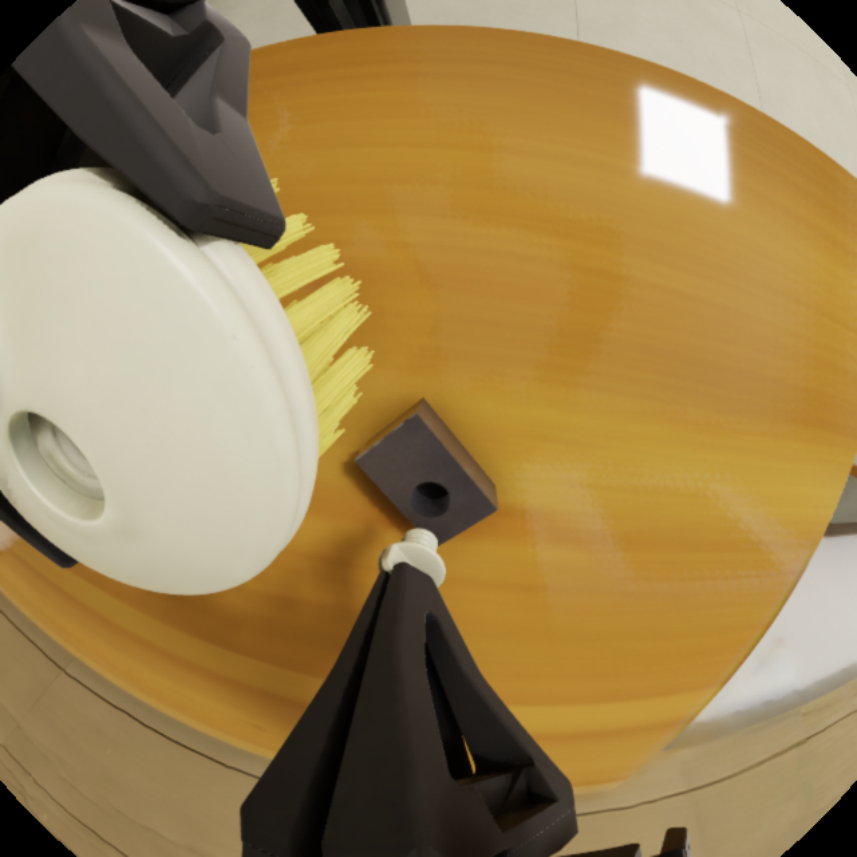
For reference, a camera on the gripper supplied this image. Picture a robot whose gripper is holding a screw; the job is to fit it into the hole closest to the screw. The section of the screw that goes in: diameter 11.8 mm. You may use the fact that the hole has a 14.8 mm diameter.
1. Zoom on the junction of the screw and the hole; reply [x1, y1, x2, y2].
[350, 440, 490, 580]
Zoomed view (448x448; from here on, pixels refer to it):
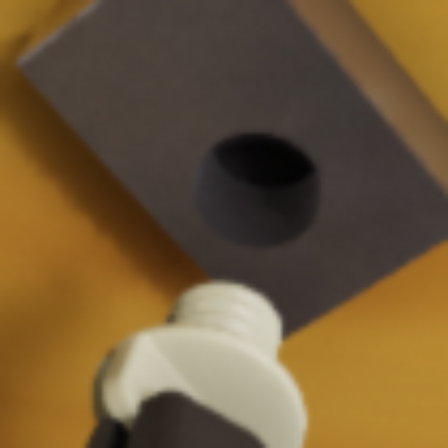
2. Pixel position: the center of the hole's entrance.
(256, 192)
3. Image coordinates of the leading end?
(228, 321)
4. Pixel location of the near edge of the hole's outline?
(268, 134)
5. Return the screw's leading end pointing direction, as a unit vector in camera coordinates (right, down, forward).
[0.16, -0.32, 0.93]
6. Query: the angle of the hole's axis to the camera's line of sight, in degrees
30°
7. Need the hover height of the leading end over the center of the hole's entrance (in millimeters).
17.0 mm
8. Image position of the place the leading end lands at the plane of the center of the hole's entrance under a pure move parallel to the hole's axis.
(245, 235)
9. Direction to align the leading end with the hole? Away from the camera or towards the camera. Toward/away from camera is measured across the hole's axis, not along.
towards
